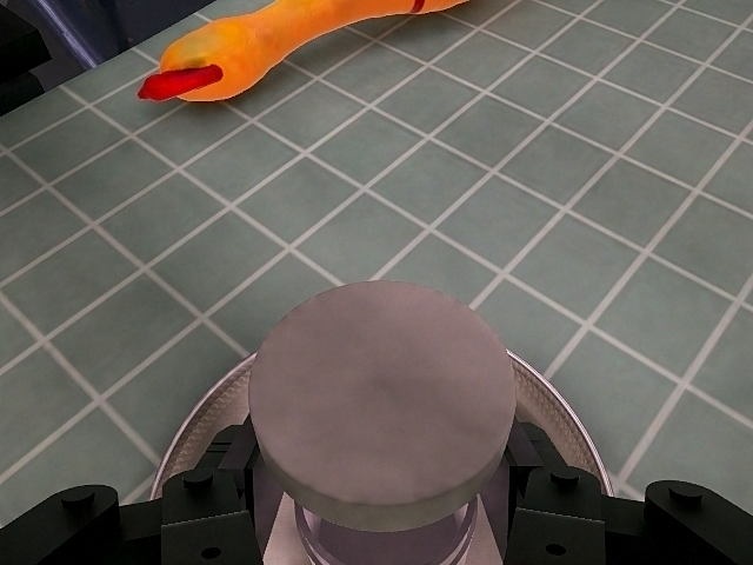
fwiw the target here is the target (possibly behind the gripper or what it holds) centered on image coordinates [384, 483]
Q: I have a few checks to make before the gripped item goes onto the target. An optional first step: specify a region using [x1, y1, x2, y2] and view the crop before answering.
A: [80, 125, 520, 565]
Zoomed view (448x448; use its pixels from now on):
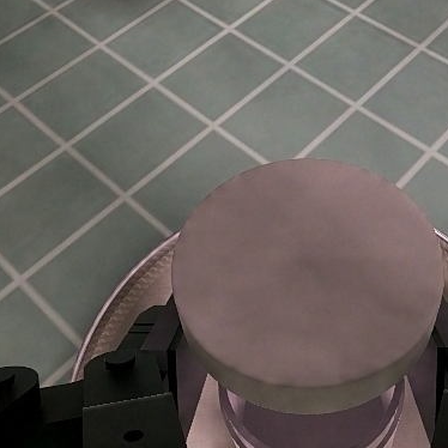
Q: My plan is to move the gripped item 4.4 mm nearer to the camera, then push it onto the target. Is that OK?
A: Not yet. Tilt the gripped item's rear end 6° nearer to the camera, pivoting on its leading end. Then make that move, and guide it straight on.
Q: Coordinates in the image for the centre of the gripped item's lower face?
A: (307, 287)
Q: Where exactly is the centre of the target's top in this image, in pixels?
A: (310, 365)
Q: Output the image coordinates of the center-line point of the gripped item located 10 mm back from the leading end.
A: (307, 259)
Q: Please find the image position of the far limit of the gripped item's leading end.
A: (303, 190)
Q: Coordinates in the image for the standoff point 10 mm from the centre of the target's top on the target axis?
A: (309, 349)
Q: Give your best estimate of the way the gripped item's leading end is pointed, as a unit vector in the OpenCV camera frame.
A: [0.01, 0.69, 0.73]
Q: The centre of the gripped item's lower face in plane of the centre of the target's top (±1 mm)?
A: No
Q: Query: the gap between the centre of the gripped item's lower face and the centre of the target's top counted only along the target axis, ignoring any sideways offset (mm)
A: 32.7
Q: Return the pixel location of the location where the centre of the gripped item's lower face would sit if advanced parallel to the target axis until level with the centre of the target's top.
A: (310, 347)
